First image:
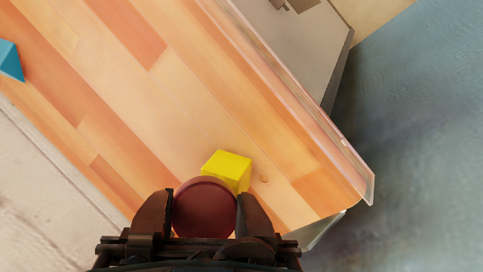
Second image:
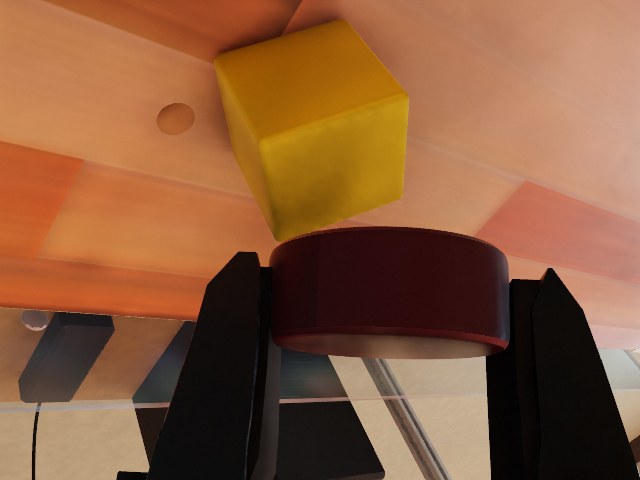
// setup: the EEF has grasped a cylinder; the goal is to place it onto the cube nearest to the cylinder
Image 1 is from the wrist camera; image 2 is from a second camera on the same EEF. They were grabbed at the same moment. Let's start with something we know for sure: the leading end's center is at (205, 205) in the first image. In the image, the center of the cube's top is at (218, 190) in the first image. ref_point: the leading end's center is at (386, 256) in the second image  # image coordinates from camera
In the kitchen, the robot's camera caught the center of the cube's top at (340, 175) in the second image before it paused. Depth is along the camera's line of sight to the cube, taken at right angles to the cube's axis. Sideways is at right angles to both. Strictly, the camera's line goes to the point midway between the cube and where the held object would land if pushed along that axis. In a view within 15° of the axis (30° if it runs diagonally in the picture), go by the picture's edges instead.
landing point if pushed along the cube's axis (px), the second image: (341, 184)
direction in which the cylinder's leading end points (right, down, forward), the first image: [-0.12, -0.13, 0.98]
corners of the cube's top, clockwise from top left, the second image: (260, 142), (411, 94), (403, 200), (277, 246)
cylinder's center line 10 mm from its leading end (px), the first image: (204, 211)

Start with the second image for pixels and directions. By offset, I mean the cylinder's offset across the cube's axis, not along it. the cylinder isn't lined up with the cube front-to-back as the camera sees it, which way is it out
back, away from the camera

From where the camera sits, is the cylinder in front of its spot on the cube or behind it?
behind
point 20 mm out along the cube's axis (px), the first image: (205, 208)
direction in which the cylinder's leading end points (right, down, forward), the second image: [0.04, -0.96, 0.26]
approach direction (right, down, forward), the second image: [-0.39, -0.70, 0.59]
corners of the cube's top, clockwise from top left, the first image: (200, 168), (238, 181), (235, 211), (199, 198)
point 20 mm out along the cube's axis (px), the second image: (386, 247)

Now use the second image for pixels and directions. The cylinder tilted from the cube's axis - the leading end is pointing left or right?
right

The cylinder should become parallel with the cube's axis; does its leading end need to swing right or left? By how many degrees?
32° left
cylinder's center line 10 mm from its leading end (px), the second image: (385, 311)
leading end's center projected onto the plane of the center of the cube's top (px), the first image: (218, 187)

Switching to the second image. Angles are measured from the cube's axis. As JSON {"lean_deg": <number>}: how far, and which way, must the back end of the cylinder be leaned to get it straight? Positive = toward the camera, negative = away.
{"lean_deg": 16}

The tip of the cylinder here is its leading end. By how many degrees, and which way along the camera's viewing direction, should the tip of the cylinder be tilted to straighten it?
16° away from the camera

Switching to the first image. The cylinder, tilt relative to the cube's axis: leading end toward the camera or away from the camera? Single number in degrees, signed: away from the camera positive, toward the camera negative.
33
